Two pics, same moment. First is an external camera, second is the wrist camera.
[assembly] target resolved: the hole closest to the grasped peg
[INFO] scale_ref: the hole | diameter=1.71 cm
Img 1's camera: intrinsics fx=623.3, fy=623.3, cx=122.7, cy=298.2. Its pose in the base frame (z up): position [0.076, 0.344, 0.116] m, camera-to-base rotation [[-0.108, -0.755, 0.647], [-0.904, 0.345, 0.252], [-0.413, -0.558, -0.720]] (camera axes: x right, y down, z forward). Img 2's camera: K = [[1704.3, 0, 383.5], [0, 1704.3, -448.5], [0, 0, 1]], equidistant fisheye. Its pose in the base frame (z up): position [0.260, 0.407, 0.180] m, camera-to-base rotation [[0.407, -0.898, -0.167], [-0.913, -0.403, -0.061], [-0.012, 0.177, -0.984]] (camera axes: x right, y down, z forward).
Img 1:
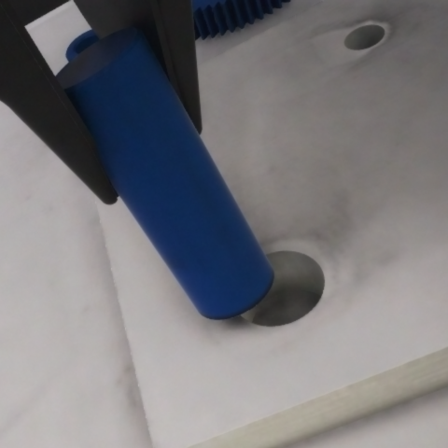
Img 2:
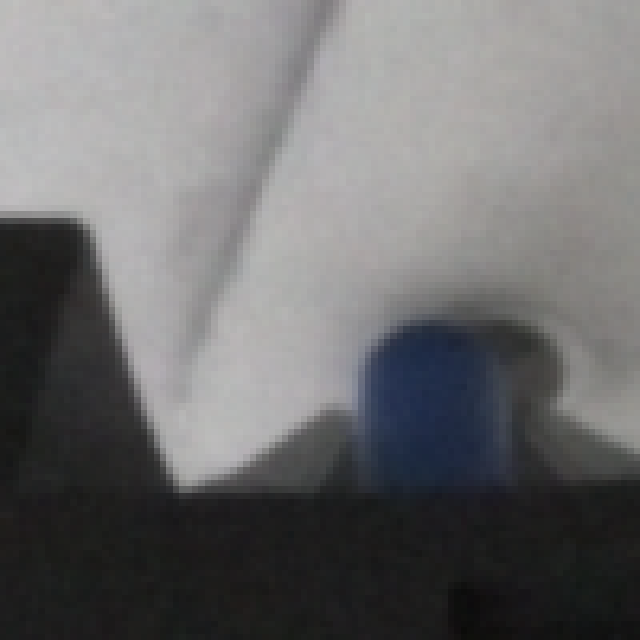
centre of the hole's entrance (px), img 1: (276, 286)
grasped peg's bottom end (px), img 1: (234, 289)
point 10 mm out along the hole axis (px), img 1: (263, 254)
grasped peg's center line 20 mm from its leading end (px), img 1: (185, 209)
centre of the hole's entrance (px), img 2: (489, 379)
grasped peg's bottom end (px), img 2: (431, 383)
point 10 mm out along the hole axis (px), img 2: (493, 433)
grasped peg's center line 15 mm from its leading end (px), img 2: (433, 441)
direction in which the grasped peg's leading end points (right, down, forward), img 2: [0.01, 0.06, 1.00]
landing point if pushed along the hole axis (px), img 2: (430, 362)
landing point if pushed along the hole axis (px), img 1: (240, 301)
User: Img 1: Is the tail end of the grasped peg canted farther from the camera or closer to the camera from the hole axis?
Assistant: farther
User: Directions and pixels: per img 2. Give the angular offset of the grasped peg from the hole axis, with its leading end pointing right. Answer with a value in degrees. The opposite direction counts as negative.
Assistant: -0.7
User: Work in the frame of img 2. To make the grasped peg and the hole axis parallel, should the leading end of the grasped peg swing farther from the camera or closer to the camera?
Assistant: closer
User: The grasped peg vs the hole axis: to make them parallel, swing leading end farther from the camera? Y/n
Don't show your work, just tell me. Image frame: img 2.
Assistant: no
